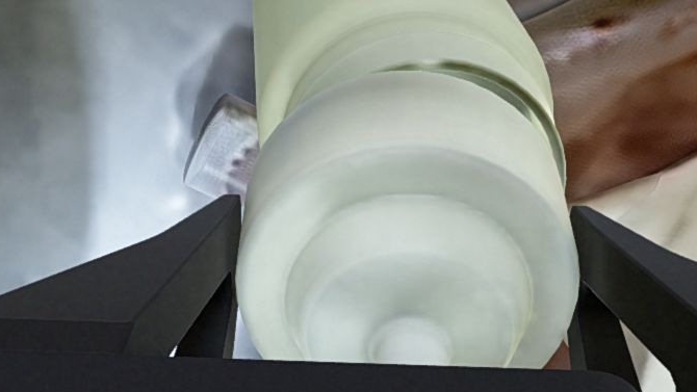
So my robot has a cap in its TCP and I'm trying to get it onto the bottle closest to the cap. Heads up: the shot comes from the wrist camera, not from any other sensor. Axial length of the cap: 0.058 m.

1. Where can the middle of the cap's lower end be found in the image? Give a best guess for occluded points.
(403, 213)
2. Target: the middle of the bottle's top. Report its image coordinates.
(427, 192)
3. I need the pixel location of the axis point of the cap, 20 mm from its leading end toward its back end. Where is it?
(406, 281)
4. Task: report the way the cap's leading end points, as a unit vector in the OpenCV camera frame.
[0.01, -0.51, 0.86]
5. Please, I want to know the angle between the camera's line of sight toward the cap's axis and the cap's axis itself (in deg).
32.0
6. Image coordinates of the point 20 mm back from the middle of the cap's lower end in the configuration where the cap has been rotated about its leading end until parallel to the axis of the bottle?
(420, 275)
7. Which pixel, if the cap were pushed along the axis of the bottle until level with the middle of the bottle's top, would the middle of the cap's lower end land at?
(399, 199)
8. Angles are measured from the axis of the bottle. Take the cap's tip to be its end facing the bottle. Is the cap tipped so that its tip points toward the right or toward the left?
Its tip points toward the right.
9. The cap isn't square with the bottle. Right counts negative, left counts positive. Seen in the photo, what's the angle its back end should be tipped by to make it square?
-6.5°
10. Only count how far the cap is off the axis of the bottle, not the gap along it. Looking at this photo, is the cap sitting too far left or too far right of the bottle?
It's sitting too far left.
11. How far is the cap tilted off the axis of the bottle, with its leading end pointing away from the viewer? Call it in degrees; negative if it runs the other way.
-1.3
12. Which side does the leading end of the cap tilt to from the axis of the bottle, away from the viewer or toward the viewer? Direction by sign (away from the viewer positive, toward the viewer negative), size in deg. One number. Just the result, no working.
-1.3
